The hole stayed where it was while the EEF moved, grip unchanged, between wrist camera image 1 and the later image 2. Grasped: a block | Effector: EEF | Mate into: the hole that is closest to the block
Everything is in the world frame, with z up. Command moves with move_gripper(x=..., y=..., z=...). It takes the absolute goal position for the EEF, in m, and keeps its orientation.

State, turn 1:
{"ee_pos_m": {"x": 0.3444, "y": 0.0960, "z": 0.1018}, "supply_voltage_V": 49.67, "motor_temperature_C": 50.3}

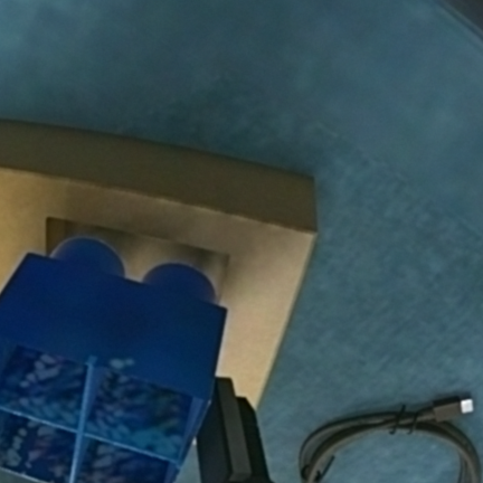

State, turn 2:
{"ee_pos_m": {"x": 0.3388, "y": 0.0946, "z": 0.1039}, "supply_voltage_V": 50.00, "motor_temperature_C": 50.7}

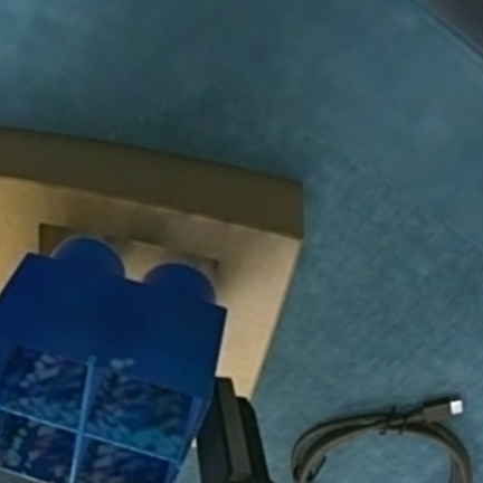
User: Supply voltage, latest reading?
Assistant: 50.00 V
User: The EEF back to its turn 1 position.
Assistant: move_gripper(x=0.3444, y=0.0960, z=0.1018)
